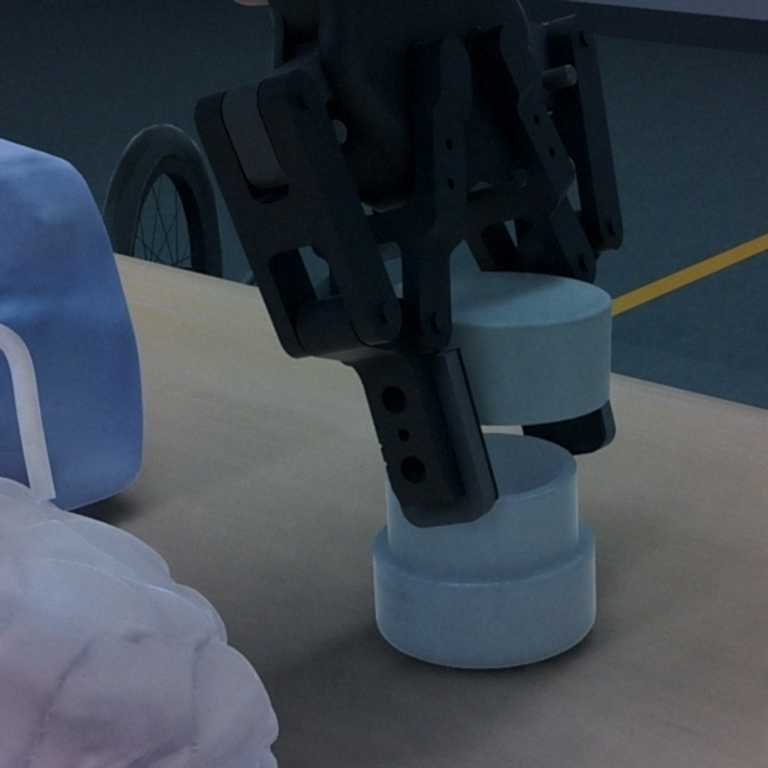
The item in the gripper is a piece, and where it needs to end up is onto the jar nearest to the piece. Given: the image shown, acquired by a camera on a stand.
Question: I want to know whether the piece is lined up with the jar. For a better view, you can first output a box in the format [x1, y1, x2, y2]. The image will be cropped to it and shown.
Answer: [270, 100, 700, 530]
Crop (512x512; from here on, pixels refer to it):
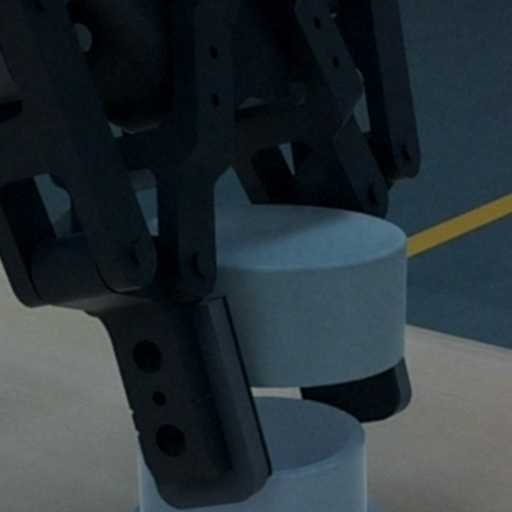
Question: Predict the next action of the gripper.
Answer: Tilt the piece's back end 2° left and 4° toward the camera, pivoting on its leading end. Shift the piece 3.7 mm left and 10.6 mm toward the camera. Then slide it straight on.
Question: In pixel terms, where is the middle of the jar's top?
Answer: (251, 435)
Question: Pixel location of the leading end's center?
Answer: (267, 349)
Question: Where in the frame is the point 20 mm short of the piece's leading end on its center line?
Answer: (268, 249)
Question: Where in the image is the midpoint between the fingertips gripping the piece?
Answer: (290, 440)
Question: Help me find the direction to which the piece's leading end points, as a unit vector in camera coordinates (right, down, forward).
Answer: [0.01, 0.96, 0.27]
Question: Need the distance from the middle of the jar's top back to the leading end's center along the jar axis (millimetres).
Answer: 13.8 mm
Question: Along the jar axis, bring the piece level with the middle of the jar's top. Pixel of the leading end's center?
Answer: (269, 415)
